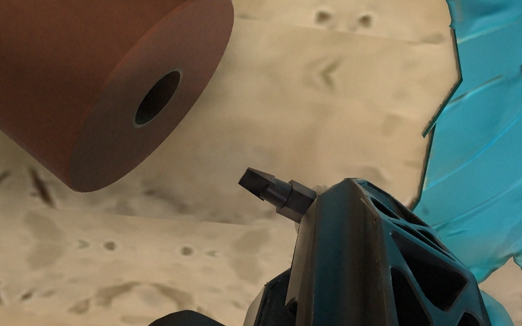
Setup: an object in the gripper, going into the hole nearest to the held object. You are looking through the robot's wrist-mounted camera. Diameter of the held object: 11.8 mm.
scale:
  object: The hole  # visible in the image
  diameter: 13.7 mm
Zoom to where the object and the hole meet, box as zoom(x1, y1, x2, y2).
zoom(40, 0, 330, 290)
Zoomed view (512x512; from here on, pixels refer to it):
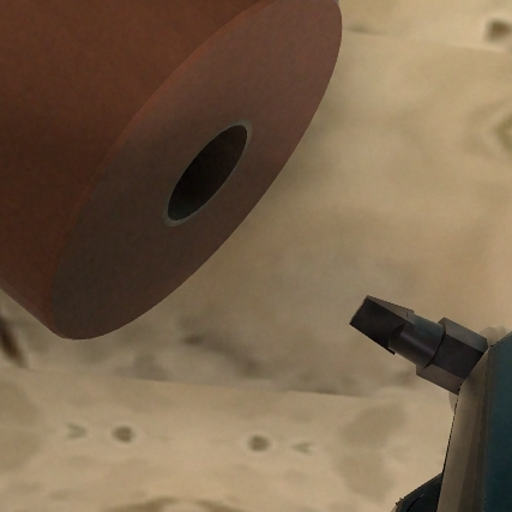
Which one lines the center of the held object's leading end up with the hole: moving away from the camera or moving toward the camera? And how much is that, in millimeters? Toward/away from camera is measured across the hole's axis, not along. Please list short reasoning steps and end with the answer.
Leading end at (358, 309), hole at (208, 173)
Gap along the axis ≈ 23.6 mm
Pushed straight in, it lands at (198, 183)
Its miss has a component of 1.6 px toward the camera
Scale that way ≈ 2.81 px/mm
Offset = 1.6 / 2.81 = 0.6 mm
Final answer: 0.6 mm away
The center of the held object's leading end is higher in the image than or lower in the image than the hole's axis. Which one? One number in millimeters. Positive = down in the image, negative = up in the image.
1.6
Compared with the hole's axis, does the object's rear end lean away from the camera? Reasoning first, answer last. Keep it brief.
If it were straight, the object would be seen about 82° from end-on
It's seen about 104° from end-on
Its rear end leans 104 - 82 = 22° away from the camera, so its leading end points toward the camera
Final answer: yes
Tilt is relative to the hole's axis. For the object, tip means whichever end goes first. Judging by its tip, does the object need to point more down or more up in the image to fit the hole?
up
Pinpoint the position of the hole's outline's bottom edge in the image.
(171, 219)
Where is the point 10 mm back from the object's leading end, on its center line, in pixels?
(434, 347)
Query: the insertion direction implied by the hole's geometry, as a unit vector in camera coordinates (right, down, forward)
[-0.78, -0.61, 0.12]
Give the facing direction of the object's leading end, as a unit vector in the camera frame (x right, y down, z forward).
[-0.86, -0.44, -0.26]
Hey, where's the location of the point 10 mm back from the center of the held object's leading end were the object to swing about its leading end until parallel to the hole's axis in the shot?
(428, 365)
